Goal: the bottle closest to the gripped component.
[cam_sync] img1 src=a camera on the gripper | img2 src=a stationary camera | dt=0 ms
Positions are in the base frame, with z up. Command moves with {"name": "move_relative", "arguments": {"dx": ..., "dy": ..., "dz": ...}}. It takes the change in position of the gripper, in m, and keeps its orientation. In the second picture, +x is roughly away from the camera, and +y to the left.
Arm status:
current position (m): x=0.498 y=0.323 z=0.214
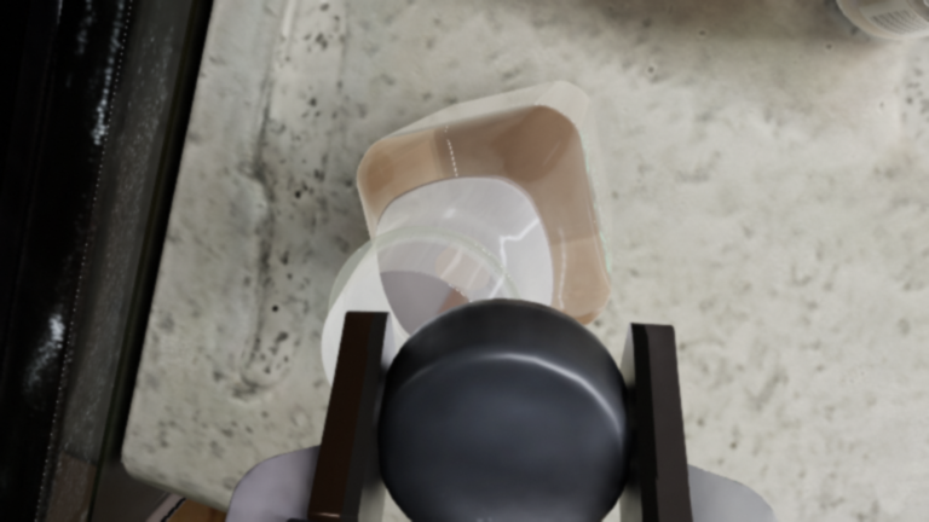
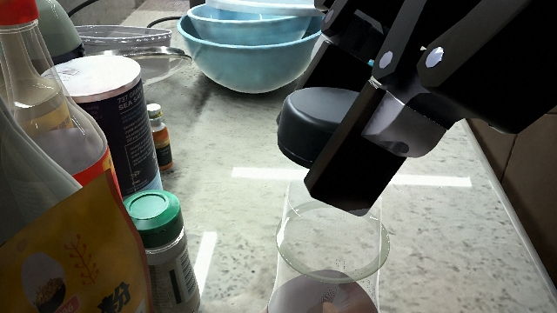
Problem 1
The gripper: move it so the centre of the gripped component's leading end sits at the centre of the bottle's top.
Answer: {"name": "move_relative", "arguments": {"dx": -0.018, "dy": -0.001, "dz": -0.005}}
